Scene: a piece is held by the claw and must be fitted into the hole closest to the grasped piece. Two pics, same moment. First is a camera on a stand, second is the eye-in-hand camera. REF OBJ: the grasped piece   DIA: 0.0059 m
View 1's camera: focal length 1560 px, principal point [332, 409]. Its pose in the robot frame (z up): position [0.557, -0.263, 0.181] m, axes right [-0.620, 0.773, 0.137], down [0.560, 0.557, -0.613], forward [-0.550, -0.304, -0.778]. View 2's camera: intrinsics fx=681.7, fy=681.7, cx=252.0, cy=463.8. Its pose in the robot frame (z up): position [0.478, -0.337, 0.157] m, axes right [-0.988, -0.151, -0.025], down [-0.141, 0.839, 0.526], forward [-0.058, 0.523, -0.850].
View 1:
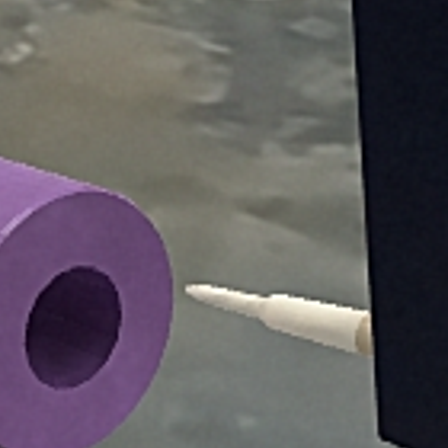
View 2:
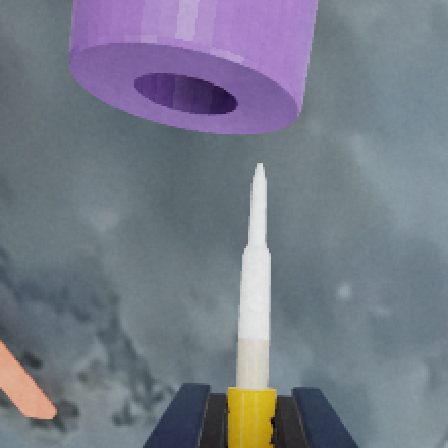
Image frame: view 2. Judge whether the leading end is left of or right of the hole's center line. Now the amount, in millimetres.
Right, 9.3 mm
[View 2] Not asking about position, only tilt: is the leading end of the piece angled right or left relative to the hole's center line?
Left
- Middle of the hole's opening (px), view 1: [74, 328]
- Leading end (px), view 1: [187, 289]
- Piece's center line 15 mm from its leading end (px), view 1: [319, 322]
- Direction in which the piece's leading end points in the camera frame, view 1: [-0.84, -0.23, 0.50]
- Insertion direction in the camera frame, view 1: [-0.77, -0.29, 0.57]
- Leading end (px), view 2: [259, 163]
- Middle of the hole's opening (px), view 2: [186, 95]
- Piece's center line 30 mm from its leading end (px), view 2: [250, 420]
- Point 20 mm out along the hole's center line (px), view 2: [164, 274]
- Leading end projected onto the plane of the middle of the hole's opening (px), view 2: [267, 108]
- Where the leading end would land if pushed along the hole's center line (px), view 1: [142, 274]
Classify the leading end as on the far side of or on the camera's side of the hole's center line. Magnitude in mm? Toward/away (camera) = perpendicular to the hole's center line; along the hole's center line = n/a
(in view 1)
Far side, 6.2 mm
